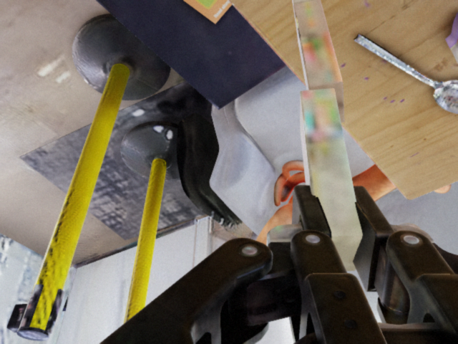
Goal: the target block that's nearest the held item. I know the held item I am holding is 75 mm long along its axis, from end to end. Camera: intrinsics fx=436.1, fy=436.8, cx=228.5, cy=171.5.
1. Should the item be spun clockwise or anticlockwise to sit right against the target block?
anticlockwise

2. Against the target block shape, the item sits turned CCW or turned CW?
CW

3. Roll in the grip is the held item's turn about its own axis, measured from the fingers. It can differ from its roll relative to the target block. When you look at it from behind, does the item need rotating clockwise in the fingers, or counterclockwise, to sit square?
clockwise

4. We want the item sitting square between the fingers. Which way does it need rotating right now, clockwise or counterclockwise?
It needs rotating clockwise, by 7.0°.

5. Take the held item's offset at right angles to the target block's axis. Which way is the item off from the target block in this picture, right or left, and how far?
Left, 5.2 mm

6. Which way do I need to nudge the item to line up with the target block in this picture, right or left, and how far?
Right, 5.2 mm
